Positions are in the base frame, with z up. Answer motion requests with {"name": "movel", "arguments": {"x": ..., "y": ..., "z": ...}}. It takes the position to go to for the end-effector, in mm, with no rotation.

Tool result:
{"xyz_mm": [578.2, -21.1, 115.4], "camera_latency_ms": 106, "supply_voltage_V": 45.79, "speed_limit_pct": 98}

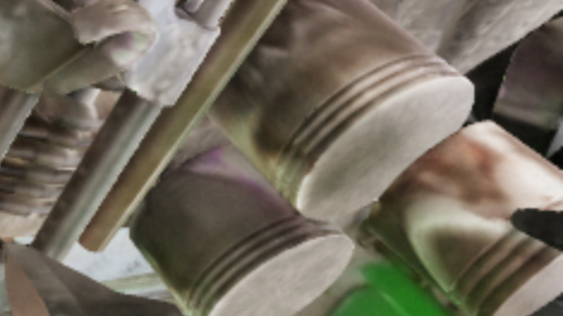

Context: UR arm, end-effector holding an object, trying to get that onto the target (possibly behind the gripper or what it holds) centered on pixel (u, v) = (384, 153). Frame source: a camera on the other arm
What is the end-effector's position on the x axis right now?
578.2 mm
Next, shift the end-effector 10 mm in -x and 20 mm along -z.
{"name": "movel", "arguments": {"x": 568.2, "y": -21.1, "z": 95.4}}
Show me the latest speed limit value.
98%
